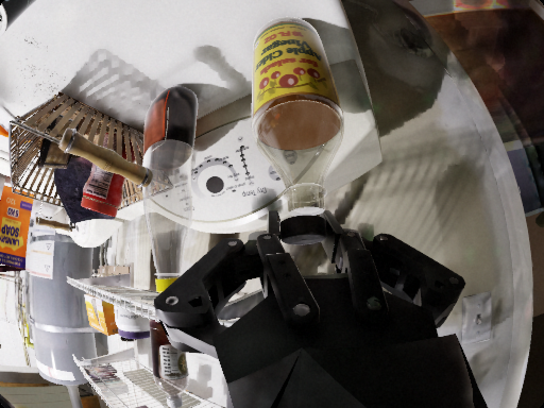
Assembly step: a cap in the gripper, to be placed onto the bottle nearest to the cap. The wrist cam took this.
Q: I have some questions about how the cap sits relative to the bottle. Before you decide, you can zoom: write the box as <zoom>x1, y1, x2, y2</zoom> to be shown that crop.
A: <zoom>250, 170, 360, 280</zoom>
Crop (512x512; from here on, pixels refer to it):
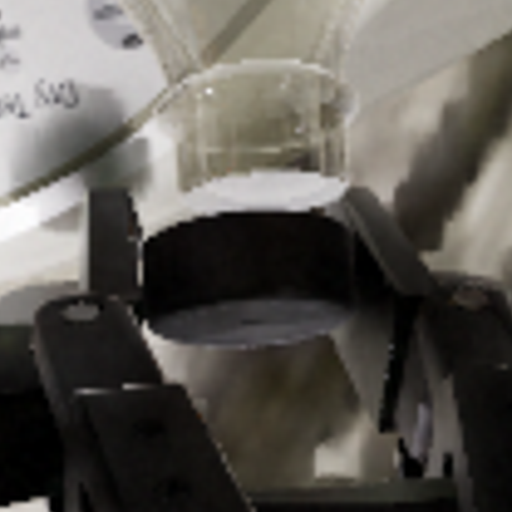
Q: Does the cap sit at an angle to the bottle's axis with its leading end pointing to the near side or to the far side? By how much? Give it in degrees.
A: 6 degrees to the far side
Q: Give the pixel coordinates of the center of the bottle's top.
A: (264, 196)
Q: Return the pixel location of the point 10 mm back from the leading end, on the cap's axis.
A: (250, 313)
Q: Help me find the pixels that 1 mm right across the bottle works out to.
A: 7.2
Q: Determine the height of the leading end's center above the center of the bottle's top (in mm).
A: 5.8
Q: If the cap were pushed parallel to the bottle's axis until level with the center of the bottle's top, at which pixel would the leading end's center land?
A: (243, 206)
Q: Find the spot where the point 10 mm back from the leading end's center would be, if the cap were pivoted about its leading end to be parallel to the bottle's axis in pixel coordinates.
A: (251, 314)
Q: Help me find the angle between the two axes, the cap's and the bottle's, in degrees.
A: 6
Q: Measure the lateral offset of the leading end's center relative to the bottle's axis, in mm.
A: 5.6
